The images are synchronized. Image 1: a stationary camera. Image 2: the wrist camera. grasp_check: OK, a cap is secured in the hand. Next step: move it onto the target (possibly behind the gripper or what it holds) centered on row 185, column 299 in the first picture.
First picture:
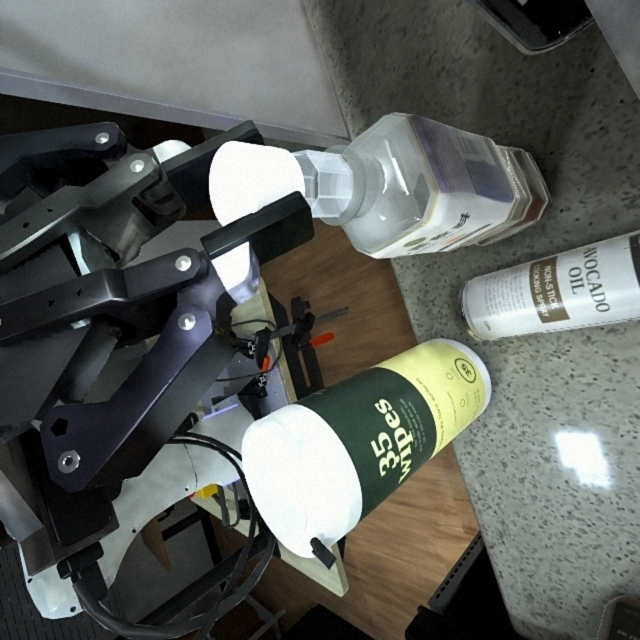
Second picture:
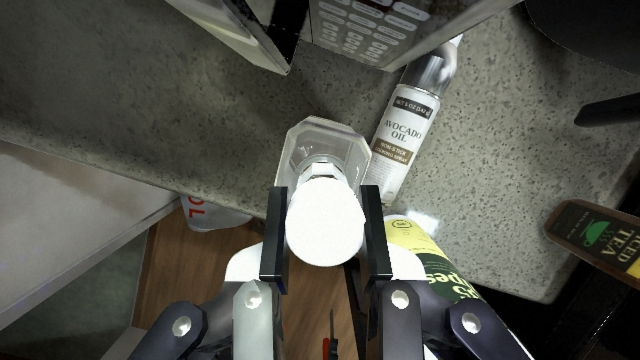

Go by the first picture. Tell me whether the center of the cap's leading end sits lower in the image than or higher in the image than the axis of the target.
Lower
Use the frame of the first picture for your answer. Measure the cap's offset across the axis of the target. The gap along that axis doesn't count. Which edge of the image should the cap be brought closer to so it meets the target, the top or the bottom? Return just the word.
top
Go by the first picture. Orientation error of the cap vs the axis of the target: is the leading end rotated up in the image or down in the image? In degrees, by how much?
1° down
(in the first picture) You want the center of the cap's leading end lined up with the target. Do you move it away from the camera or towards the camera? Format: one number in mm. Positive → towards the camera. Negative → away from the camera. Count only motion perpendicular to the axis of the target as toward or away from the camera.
+2
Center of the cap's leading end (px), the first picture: [277, 193]
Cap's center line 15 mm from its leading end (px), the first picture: [244, 190]
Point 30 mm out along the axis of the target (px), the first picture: [231, 180]
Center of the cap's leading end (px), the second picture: [323, 212]
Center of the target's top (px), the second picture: [322, 197]
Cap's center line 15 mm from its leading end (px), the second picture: [324, 225]
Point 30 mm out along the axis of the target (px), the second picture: [323, 223]
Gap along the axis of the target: 9 mm
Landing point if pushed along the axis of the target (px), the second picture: [323, 205]
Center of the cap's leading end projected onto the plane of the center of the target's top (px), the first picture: [295, 193]
